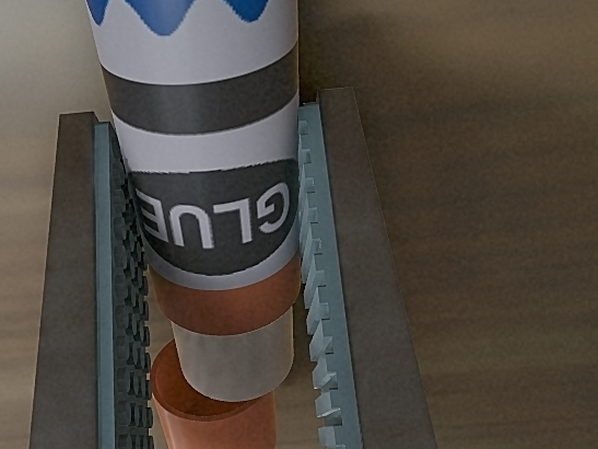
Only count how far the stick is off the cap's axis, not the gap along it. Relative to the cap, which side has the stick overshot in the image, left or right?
Right
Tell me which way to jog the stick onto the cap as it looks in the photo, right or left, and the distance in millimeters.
Left, 5.8 millimeters
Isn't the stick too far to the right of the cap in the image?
Yes
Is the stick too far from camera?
No
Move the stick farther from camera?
Yes
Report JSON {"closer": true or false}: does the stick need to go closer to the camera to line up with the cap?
{"closer": false}
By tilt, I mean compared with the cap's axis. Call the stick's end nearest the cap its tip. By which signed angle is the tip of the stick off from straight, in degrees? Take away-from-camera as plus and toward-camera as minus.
+2°
